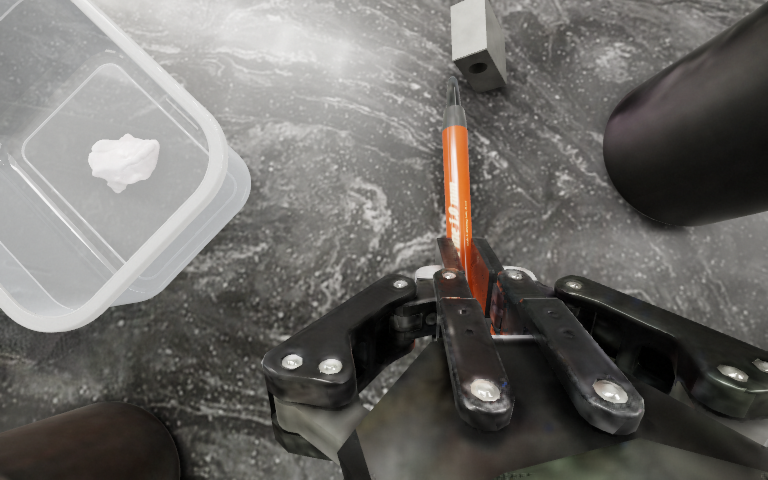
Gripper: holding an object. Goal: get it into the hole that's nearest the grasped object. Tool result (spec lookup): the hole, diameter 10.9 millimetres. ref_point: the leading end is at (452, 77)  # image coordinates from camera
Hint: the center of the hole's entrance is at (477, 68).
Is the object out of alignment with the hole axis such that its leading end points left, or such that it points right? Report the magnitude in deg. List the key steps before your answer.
Leading end at (452, 77)
50 mm back along its center line: (455, 154)
If it were straight, that would be at (455, 161)
The difference has a component of 1.3 px right
At about 1.86 px/mm, that's 1.3 / 1.86 = 0.7 mm
Its tail end leans asin(0.7 / 50) = 1° that way, so its leading end points left
Answer: 1° left
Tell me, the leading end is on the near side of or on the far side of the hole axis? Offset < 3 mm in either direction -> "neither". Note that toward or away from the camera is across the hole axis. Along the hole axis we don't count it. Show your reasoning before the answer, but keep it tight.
Leading end at (452, 77), hole at (477, 68)
Gap along the axis ≈ 6.6 mm
Pushed straight in, it lands at (451, 66)
Its miss has a component of 6.0 px to the near side
Scale that way ≈ 0.97 px/mm
Offset = 6.0 / 0.97 = 6.2 mm
Answer: Near side
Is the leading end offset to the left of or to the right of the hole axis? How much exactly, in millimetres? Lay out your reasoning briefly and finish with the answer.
Leading end at (452, 77), hole at (477, 68)
Gap along the axis ≈ 6.6 mm
Pushed straight in, it lands at (451, 66)
Its miss has a component of 26.0 px left
Scale that way ≈ 1.78 px/mm
Offset = 26.0 / 1.78 = 14.6 mm
Answer: 14.6 mm left
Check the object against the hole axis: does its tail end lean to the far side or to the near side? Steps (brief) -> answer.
If it were straight, the object would be seen about 60° from end-on
It's seen about 50° from end-on
Its tail end leans 60 - 50 = 10° to the near side, so its leading end points to the far side
Answer: Near side
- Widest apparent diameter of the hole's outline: 20 px
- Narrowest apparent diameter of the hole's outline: 10 px
